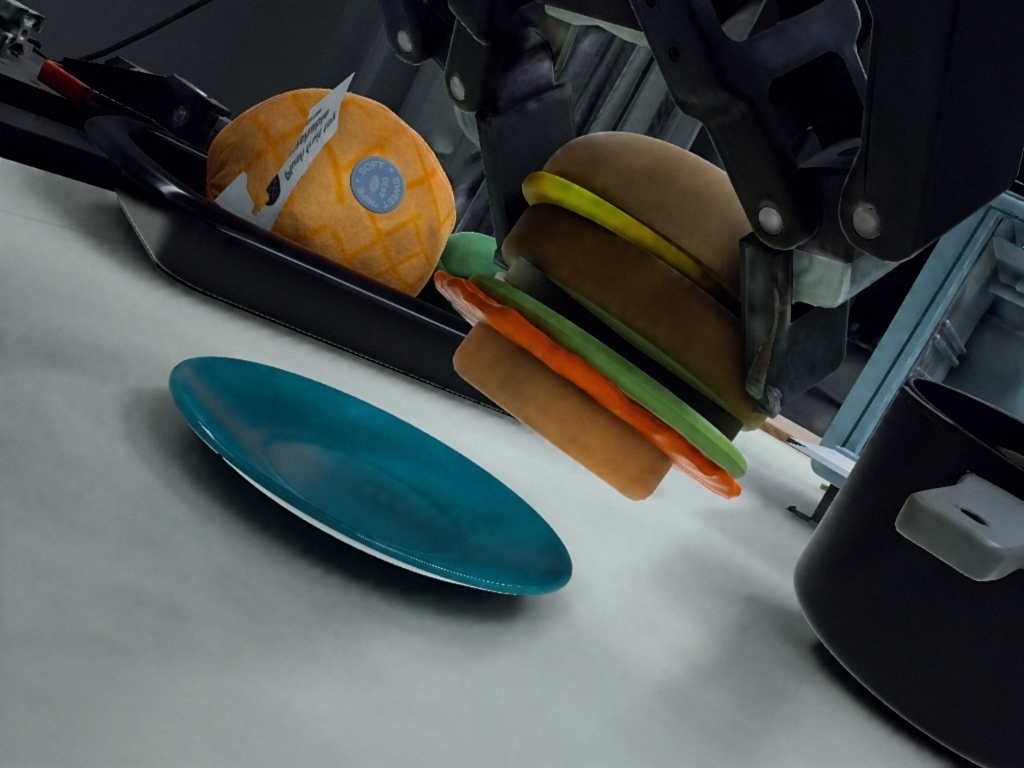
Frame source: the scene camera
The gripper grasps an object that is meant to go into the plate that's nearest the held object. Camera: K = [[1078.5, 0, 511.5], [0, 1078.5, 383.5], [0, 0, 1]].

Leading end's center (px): (542, 437)
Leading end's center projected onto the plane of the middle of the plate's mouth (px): (489, 534)
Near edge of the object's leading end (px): (551, 444)
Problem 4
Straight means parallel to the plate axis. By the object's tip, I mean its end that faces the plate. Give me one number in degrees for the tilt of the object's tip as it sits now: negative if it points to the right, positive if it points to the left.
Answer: +7°
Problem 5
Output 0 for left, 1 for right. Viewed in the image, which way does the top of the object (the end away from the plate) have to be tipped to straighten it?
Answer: 0
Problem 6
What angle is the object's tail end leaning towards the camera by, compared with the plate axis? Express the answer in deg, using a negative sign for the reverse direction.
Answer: -9
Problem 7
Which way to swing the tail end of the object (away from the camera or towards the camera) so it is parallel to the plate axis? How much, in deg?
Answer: 9° towards
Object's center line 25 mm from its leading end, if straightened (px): (599, 336)
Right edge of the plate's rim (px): (564, 562)
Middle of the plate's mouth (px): (382, 463)
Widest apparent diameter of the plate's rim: 423 px
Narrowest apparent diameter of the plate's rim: 113 px
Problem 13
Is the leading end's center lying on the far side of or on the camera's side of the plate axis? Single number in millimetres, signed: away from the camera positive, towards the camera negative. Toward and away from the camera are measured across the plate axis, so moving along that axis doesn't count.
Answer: -9
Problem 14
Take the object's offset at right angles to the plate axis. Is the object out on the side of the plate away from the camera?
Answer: No
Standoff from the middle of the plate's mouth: 24 mm
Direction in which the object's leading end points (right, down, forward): [-0.59, 0.81, -0.02]
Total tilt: 12°
